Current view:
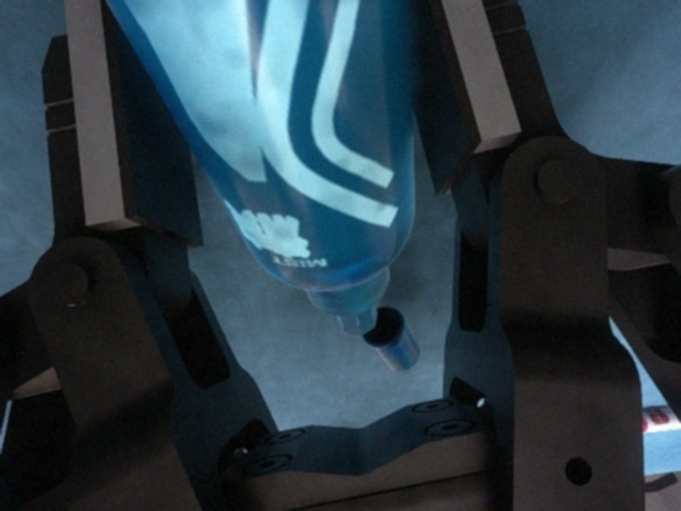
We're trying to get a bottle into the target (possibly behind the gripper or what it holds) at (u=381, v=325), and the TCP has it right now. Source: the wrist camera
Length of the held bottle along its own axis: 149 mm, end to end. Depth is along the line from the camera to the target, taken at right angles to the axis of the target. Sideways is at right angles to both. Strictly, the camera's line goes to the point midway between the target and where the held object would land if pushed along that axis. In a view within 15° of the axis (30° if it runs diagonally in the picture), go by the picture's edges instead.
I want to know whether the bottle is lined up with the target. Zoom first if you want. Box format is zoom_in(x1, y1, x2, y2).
zoom_in(220, 210, 430, 420)
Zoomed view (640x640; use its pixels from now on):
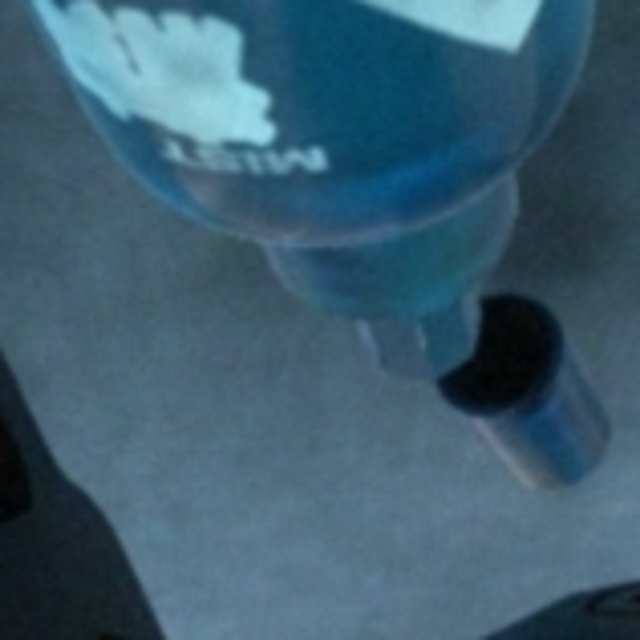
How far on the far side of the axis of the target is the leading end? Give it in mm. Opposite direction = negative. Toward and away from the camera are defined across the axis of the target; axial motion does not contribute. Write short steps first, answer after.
Leading end at (422, 327), target at (494, 350)
Gap along the axis ≈ 20.4 mm
Pushed straight in, it lands at (484, 408)
Its miss has a component of 40.6 px closer to the camera
Scale that way ≈ 6.71 px/mm
Offset = 40.6 / 6.71 = 6.1 mm
So: -6.1
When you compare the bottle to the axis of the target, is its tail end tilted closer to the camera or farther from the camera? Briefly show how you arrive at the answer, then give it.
Leading end at (422, 327)
30 mm back along its center line: (378, 175)
If it were straight, that would be at (304, 174)
The difference has a component of 37.4 px closer to the camera
At about 7.35 px/mm, that's 37.4 / 7.35 = 5.1 mm
Its tail end leans asin(5.1 / 30) = 10° that way, so its leading end points farther from the camera
So: Closer
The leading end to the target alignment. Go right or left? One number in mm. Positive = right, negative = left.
5.5
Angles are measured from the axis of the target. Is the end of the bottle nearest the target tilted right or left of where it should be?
left
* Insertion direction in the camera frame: [0.41, 0.60, 0.69]
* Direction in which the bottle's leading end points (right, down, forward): [0.17, 0.60, 0.78]
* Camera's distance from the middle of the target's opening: 16.1 cm
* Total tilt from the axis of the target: 15 degrees
